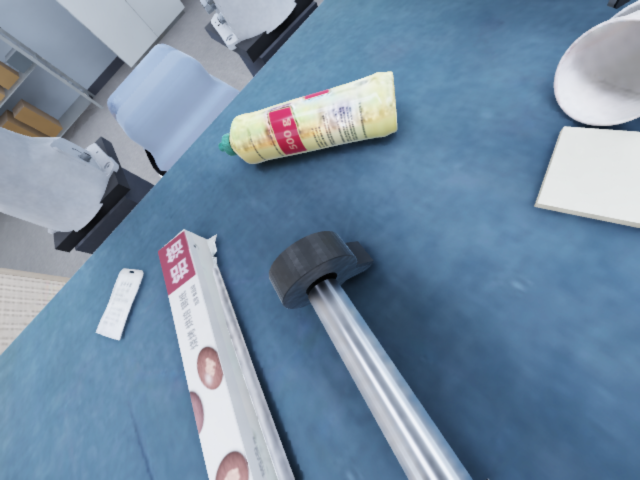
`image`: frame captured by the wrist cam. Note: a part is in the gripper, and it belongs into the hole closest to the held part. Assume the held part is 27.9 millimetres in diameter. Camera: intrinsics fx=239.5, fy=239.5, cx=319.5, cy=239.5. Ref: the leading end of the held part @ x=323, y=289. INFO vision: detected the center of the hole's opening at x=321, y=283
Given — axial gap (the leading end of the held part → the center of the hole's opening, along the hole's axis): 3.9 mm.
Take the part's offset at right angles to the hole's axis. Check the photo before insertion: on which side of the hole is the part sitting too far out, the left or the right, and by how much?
The left, 1.8 mm
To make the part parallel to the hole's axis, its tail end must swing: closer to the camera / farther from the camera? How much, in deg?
8.4 deg farther
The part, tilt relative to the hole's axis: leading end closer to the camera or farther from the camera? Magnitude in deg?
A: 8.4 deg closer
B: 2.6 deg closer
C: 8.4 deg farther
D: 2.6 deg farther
C
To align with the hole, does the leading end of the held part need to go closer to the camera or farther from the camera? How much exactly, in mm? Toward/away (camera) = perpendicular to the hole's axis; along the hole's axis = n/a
Can't tell exactly from this view: somewhere between 12.0 mm closer and 1.0 mm closer. A closer look or another angle would help.
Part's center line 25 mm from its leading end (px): x=338, y=314
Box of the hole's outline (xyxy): [306, 272, 337, 295]
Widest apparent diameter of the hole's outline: 36 px
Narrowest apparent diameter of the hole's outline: 12 px
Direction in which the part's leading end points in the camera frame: [-0.47, -0.65, 0.60]
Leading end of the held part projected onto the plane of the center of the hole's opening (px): x=320, y=286
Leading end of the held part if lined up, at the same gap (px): x=324, y=287
